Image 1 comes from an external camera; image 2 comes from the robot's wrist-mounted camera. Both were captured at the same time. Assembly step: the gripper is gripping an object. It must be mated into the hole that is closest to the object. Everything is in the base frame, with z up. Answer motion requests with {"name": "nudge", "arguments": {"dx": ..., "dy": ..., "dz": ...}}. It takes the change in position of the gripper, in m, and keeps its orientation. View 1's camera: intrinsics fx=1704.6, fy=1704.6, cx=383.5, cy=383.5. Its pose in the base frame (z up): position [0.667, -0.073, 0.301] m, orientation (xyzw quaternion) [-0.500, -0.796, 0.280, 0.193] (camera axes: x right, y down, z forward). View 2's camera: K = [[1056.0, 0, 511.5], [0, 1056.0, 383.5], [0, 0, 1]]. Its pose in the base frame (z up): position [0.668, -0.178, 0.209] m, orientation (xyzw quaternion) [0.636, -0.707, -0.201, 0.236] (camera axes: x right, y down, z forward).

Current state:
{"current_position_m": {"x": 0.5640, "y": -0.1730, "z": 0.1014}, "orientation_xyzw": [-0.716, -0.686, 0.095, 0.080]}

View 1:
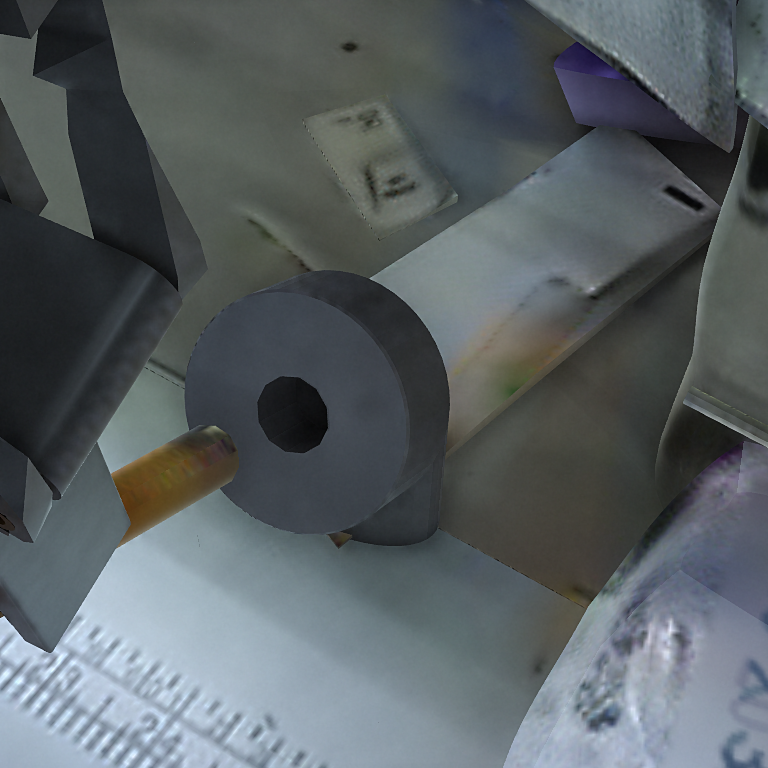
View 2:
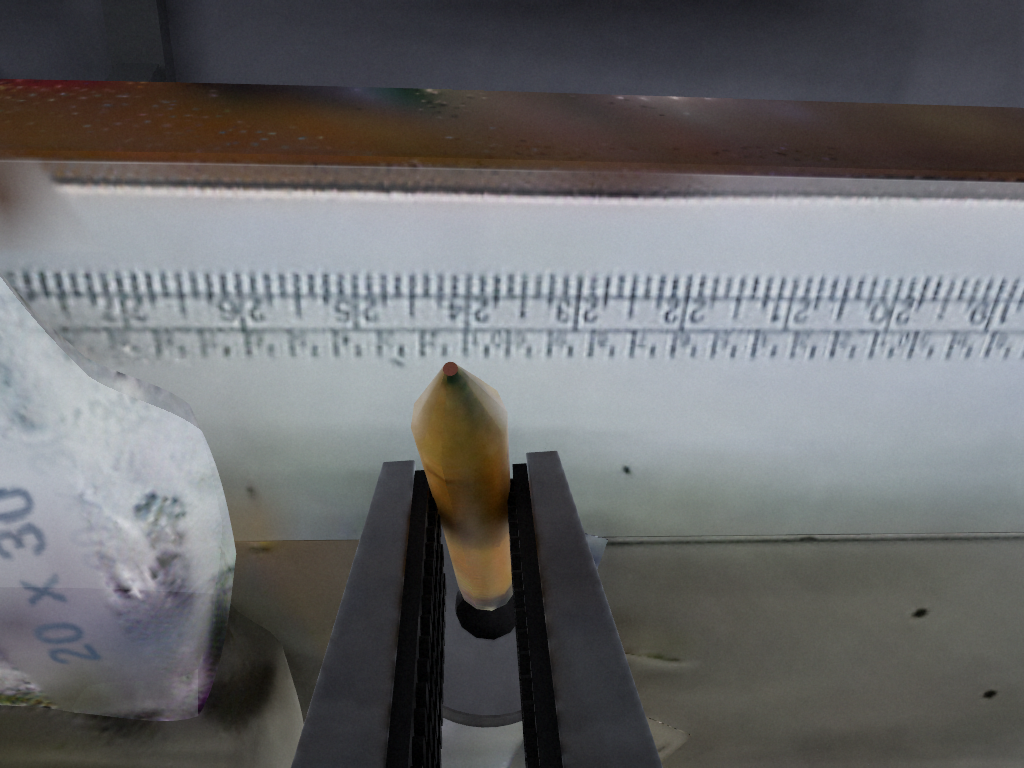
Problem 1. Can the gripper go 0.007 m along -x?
{"name": "nudge", "arguments": {"dx": -0.0070, "dy": 0.0000, "dz": 0.0000}}
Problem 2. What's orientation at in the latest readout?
[-0.716, -0.686, 0.095, 0.080]
